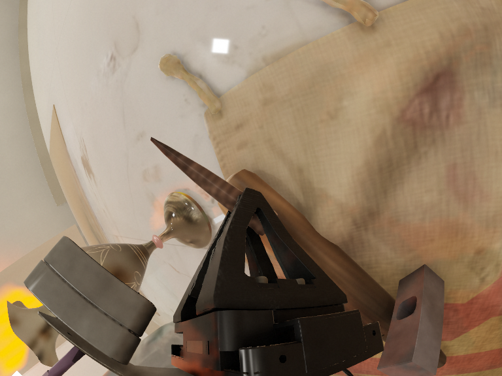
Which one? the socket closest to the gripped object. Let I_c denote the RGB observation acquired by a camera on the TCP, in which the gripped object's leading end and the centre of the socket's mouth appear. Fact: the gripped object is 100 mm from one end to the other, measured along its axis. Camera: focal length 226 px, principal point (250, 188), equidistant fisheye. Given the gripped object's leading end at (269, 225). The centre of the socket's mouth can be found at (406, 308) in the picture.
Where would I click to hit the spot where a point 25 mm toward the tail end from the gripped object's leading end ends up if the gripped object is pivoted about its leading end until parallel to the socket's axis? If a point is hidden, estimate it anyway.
(240, 202)
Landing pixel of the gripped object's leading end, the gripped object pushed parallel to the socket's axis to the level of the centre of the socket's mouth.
(397, 320)
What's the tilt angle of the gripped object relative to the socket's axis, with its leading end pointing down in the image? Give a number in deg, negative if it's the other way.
-2
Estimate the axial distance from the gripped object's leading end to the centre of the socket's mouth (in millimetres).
118.8 mm
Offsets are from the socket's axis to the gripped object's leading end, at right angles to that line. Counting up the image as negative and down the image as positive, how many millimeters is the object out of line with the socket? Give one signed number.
+10.7 mm
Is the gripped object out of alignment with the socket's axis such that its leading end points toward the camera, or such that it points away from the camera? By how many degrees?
away, 15 degrees
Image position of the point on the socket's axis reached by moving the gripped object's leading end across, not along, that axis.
(279, 212)
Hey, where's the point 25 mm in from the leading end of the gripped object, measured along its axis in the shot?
(238, 202)
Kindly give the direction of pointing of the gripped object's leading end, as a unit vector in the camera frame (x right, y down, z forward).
[0.81, 0.58, 0.02]
